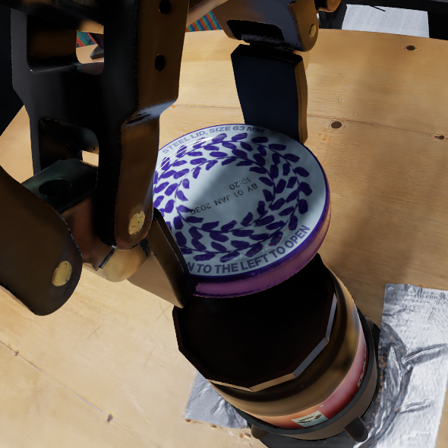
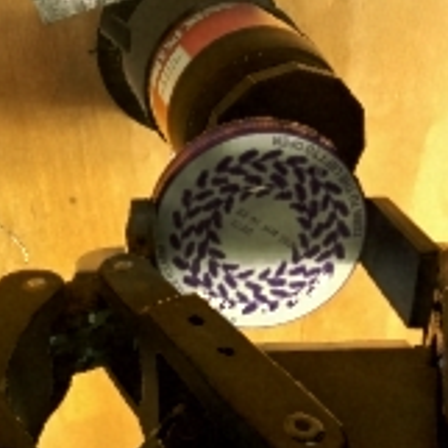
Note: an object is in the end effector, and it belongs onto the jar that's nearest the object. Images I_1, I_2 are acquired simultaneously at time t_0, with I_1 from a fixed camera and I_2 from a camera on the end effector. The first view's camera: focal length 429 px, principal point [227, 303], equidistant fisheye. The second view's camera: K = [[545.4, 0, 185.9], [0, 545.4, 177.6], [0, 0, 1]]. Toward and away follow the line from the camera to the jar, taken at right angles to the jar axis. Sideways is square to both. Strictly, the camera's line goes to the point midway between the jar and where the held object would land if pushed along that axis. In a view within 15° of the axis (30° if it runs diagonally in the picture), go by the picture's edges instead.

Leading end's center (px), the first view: [227, 207]
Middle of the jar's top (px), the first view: [248, 302]
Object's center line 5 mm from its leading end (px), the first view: [225, 197]
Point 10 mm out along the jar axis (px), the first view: [238, 291]
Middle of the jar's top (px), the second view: [288, 152]
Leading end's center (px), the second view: [254, 223]
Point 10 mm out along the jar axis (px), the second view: [300, 166]
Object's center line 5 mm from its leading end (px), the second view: [257, 230]
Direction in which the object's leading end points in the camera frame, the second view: [-0.07, -0.33, 0.94]
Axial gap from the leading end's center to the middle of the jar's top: 26 mm
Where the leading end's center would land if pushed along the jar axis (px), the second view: [229, 183]
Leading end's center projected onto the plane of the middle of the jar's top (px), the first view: [252, 245]

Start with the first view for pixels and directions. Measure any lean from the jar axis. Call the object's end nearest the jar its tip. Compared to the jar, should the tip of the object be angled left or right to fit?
Right.

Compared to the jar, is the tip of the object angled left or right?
Left.

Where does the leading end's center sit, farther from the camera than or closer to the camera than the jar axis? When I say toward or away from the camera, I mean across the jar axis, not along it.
Farther

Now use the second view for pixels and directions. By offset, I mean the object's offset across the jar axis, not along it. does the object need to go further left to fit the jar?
no
